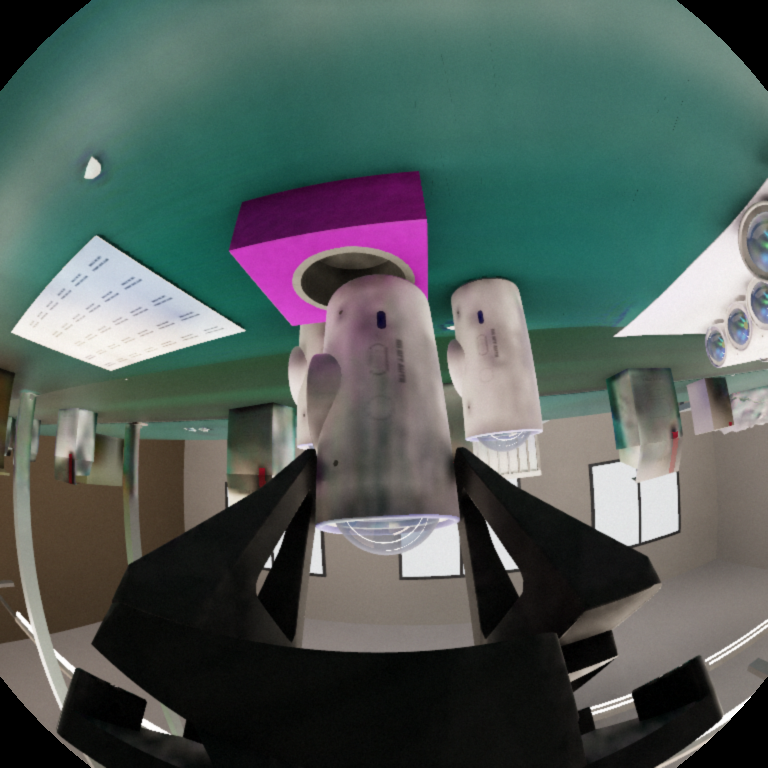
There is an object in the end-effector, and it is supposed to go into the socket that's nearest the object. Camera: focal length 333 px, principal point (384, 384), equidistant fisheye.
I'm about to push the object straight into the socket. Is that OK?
Not yet. Tilt the object's back end 16° further from the camera, pivoting on its leading end. Move the object 11.2 mm to the left and 7.3 mm nearer to the camera. Then guide it straight in.

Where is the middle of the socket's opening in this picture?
(353, 284)

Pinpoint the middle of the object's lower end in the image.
(378, 311)

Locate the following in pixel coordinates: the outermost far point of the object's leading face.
(377, 343)

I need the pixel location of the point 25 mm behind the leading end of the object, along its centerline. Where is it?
(379, 354)

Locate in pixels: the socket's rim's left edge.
(301, 287)

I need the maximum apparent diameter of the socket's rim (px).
105

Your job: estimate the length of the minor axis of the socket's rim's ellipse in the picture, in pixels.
57

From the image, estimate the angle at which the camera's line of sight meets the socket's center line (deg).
57

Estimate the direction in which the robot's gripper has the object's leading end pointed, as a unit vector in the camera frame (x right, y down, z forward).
[-0.04, -0.85, 0.52]

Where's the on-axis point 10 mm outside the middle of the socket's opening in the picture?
(353, 303)

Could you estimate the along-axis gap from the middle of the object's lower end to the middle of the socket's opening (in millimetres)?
10.7

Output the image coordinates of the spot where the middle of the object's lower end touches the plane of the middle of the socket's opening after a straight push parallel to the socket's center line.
(377, 292)

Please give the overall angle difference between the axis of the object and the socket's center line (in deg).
16
